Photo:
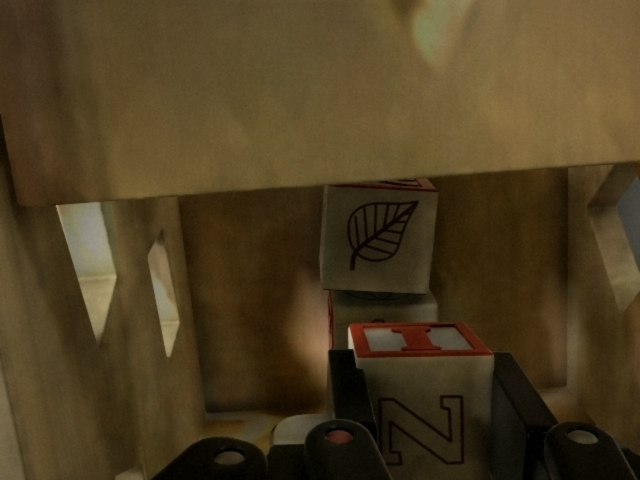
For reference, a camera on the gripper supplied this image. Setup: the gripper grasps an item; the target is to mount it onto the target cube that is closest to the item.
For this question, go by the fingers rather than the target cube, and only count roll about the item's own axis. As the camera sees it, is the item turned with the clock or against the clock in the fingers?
against
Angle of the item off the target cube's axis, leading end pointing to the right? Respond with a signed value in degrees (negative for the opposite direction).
-2.5
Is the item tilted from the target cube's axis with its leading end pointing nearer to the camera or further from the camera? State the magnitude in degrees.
further, 6.8°
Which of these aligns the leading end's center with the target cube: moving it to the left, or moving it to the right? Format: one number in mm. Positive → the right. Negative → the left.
-3.6
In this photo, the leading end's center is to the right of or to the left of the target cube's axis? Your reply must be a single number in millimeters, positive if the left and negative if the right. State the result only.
-3.6
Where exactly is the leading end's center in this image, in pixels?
(406, 381)
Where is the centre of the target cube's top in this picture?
(385, 355)
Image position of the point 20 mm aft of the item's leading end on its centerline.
(418, 408)
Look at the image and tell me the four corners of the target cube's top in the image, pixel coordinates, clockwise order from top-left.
(330, 306), (439, 303), (438, 401), (332, 405)
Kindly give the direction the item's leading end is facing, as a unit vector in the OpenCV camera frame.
[-0.03, -0.13, 0.99]
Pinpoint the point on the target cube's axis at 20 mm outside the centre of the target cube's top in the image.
(393, 386)
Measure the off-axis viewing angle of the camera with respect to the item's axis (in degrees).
19.6°
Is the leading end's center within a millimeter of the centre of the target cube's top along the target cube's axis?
no
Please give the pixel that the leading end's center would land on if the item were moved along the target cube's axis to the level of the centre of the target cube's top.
(395, 345)
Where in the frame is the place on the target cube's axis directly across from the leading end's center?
(394, 391)
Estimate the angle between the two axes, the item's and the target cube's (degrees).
7.3°
